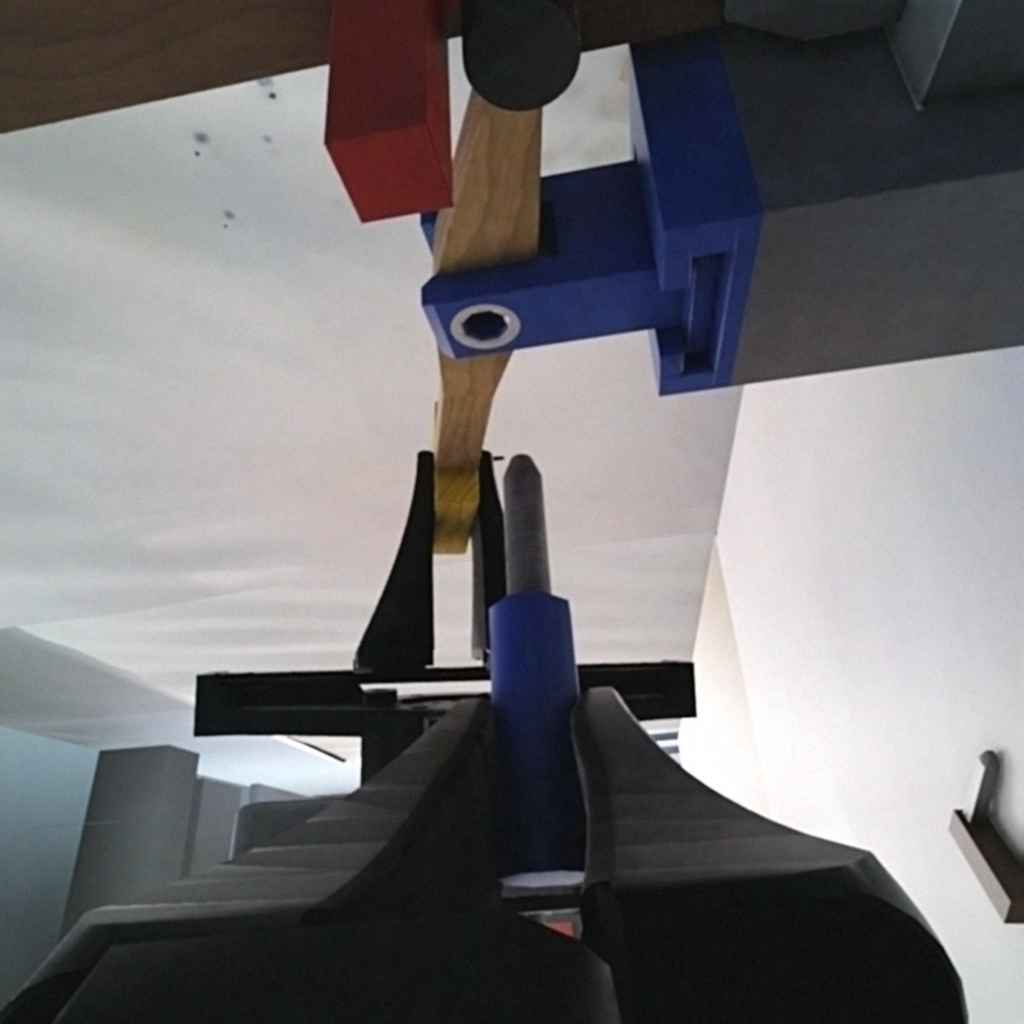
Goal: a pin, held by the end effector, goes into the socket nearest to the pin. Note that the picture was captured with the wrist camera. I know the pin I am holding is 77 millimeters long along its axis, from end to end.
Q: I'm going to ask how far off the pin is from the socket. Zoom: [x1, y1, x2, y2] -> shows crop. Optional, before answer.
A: [350, 160, 730, 540]
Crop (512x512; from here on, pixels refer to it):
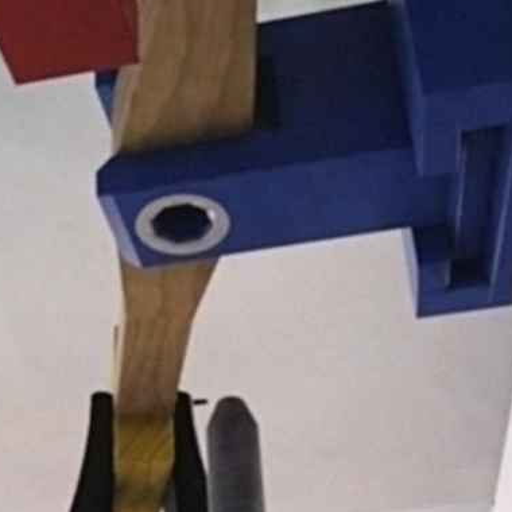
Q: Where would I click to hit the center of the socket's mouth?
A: (182, 225)
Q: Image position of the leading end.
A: (230, 403)
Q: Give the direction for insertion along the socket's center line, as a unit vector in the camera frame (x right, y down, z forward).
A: [-0.07, -0.92, 0.40]
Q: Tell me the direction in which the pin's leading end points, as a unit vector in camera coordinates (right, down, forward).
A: [-0.04, -0.82, 0.57]
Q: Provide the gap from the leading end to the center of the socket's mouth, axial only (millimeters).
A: 30.9
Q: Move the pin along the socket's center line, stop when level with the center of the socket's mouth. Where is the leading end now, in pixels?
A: (216, 236)
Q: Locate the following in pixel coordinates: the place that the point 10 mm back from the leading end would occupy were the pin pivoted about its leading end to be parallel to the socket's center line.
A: (235, 463)
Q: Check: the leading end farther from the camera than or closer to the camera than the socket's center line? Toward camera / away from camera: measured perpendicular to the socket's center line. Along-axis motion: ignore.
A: farther
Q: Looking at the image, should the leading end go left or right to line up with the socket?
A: left
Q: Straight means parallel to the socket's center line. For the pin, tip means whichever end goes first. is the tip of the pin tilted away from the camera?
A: yes
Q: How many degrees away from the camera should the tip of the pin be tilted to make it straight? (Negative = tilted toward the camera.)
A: -11°
